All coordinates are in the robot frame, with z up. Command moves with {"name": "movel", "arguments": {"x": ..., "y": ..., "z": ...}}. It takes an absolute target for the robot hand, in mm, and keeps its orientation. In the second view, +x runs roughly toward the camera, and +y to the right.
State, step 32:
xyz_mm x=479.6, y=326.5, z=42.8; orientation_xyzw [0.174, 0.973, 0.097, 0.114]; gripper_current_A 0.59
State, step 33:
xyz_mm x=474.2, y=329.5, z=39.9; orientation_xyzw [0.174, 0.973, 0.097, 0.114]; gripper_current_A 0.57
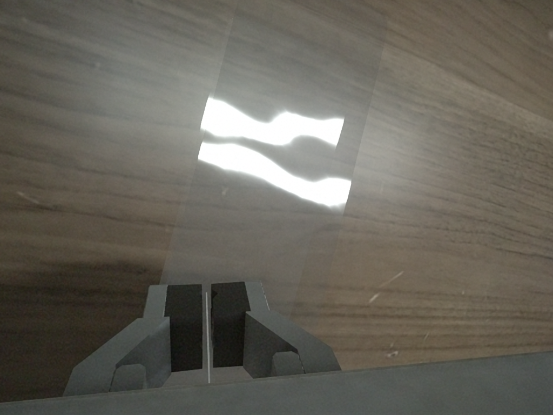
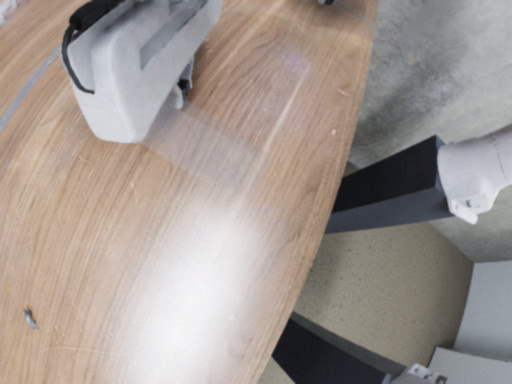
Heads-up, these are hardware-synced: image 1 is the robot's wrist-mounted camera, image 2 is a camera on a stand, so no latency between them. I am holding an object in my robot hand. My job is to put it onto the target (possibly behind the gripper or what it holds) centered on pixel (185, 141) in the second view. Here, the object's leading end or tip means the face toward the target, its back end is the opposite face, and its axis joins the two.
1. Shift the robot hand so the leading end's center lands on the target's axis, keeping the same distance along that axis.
{"name": "movel", "arguments": {"x": 466.3, "y": 312.8, "z": 39.9}}
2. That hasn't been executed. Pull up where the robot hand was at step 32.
x=479.6, y=326.5, z=42.8
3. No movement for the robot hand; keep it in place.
{"name": "movel", "arguments": {"x": 474.2, "y": 329.5, "z": 39.9}}
